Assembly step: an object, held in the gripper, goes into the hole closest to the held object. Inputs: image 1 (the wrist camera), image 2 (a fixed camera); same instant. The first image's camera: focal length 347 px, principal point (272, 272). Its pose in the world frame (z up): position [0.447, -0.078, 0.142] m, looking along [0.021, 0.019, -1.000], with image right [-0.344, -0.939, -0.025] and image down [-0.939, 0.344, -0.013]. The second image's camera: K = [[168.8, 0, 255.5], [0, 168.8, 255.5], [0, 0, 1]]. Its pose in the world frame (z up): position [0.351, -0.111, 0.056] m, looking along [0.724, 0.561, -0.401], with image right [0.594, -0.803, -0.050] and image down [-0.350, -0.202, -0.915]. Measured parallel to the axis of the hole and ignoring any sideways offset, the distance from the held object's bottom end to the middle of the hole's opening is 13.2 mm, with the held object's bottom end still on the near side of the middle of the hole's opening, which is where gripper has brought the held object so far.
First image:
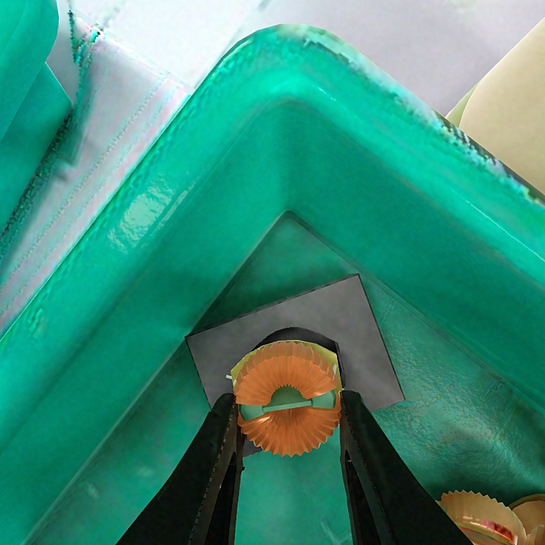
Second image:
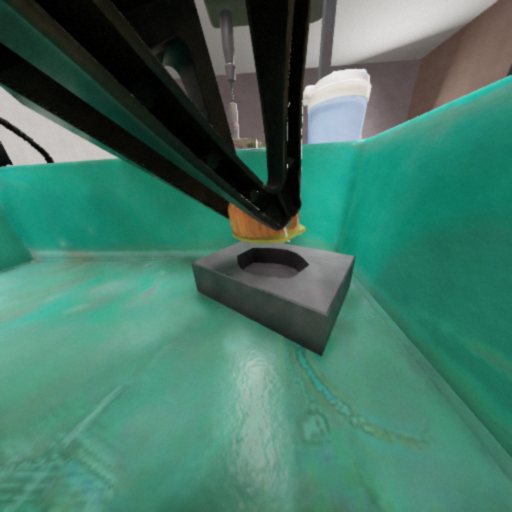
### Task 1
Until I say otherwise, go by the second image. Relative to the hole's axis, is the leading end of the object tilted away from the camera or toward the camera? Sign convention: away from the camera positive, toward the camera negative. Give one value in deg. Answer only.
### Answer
2
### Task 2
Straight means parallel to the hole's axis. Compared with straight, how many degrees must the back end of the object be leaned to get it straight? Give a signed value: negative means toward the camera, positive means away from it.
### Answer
+2°
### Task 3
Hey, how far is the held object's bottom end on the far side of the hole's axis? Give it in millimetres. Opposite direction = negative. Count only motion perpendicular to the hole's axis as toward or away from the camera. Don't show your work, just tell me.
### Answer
2
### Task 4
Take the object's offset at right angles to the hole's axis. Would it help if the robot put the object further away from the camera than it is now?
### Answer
No
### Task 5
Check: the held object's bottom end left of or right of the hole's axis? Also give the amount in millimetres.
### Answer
left, 2 mm
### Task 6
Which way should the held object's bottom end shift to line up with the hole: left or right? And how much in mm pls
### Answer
right, 2 mm
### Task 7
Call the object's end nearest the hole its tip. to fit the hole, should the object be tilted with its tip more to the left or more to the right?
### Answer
left
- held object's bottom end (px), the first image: (286, 384)
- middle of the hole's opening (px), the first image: (294, 372)
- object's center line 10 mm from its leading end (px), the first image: (285, 398)
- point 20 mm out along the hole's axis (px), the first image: (297, 390)
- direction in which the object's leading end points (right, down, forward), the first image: [0.05, -0.08, 1.00]
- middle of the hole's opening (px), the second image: (270, 259)
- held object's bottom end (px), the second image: (265, 232)
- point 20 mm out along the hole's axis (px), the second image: (269, 218)
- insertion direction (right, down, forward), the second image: [0.05, 0.91, 0.40]
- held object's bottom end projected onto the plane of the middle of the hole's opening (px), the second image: (266, 258)
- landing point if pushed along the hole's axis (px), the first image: (285, 372)
